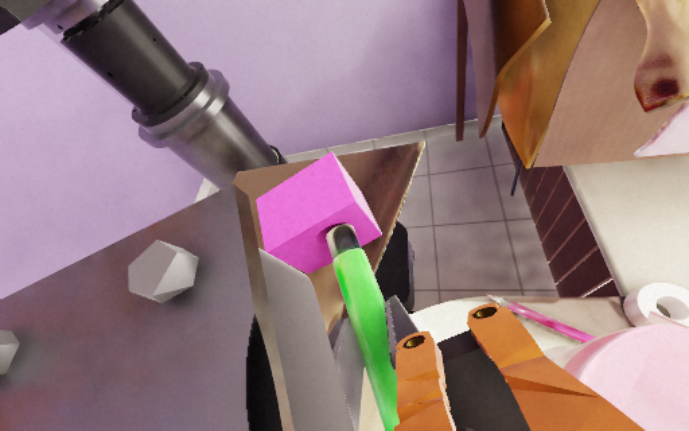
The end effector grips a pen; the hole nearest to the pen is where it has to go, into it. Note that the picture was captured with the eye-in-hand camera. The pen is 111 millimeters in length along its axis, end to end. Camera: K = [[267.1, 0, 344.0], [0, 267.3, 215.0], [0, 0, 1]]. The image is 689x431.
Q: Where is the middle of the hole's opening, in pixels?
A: (333, 233)
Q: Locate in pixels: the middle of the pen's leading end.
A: (338, 230)
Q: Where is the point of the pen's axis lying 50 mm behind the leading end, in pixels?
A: (364, 303)
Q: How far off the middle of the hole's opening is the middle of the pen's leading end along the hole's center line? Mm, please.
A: 0.7 mm
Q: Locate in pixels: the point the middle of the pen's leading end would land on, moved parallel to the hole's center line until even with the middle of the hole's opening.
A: (338, 229)
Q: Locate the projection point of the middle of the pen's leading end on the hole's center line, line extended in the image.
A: (333, 234)
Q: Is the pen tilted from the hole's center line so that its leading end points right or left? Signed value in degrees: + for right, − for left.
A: 1
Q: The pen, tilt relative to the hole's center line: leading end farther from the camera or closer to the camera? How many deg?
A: Farther, 1°
